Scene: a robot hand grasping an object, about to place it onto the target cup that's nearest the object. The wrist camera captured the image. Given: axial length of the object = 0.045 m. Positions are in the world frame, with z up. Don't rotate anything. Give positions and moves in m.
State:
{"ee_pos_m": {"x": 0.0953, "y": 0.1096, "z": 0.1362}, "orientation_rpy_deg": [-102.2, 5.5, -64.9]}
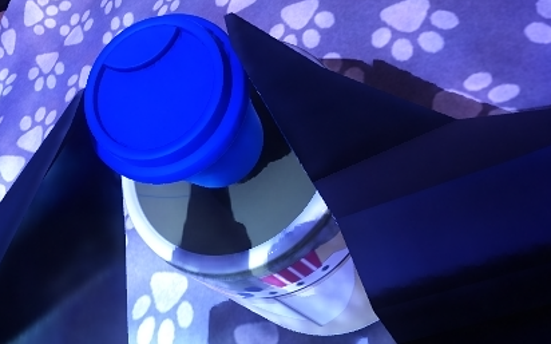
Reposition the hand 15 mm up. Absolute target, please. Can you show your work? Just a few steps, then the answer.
Now at {"x": 0.0953, "y": 0.1096, "z": 0.1362}
Move by {"x": 0.0000, "y": 0.0000, "z": 0.0150}
x: 0.0953 + 0.0000 = 0.0953
y: 0.1096 + 0.0000 = 0.1096
z: 0.1362 + 0.0150 = 0.1512
Answer: {"x": 0.0953, "y": 0.1096, "z": 0.1512}
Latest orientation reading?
[-102.2, 5.5, -64.9]
